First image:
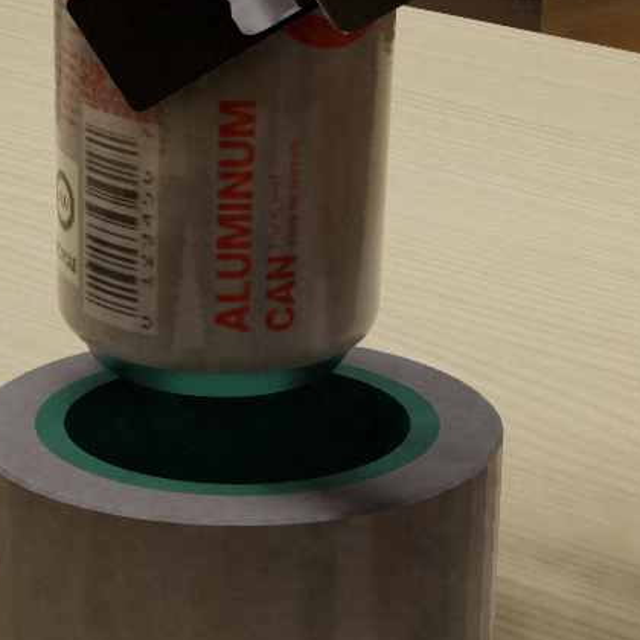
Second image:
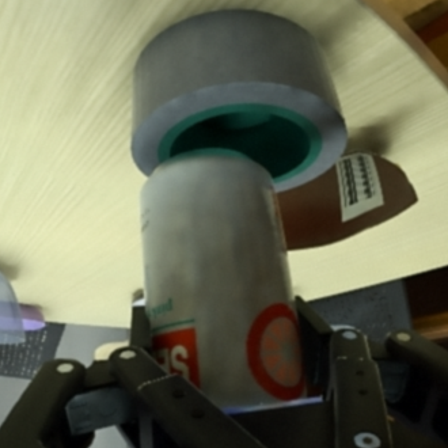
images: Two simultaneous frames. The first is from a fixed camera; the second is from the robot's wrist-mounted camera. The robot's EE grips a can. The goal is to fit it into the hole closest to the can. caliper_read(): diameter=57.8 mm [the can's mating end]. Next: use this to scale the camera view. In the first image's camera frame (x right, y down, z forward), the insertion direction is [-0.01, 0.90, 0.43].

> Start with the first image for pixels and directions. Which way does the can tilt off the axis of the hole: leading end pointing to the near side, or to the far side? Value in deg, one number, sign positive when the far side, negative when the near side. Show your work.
If it were straight, the can would be seen about 71° from end-on
It's seen about 67° from end-on
Its back end leans 71 - 67 = 4° to the near side, so its leading end points to the far side
=> 4

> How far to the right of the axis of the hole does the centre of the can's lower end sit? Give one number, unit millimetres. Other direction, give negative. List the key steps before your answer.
Leading end at x=217, y=346, hole at x=237, y=419
Gap along the axis ≈ 7.8 mm
Pushed straight in, it lands at x=217, y=387
Its miss has a component of 20.3 px left
Scale that way ≈ 5.61 px/mm
Offset = 20.3 / 5.61 = 3.6 mm
=> -3.6

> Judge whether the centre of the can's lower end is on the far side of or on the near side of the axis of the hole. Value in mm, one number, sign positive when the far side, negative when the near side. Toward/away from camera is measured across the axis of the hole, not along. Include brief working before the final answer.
The first image: leading end at x=217, y=346, hole at x=237, y=419
The second image: leading end at x=203, y=177, hole at x=240, y=153
Let g be the gap along the axis, d the offset away from the first image's camera, and s the offset to the right in the first image
s ≈ -3.6 mm
In the first image it looks 13.2 mm out along the axis: 0.94 g + 0.35 d = 13.2
In the second image it looks -16.9 mm across the axis (right is positive): -1.0 d = -16.9
Solving: g = 7.8 mm, d = 16.9 mm
=> 16.9

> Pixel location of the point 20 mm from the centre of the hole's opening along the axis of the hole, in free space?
x=237, y=310

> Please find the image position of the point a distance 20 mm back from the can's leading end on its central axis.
x=220, y=241

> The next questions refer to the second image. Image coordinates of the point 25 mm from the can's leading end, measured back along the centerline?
x=211, y=230

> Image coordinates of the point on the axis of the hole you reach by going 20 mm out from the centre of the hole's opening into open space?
x=245, y=195

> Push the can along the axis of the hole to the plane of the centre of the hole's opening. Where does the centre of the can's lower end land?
x=202, y=161

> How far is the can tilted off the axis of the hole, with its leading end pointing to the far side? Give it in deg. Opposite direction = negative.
2

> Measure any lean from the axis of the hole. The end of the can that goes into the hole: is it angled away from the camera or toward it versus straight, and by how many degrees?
Away from the camera, 2°

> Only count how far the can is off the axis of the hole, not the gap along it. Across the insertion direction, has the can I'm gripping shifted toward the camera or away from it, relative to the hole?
It has shifted away from the camera.

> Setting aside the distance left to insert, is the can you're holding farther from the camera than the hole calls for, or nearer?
Farther
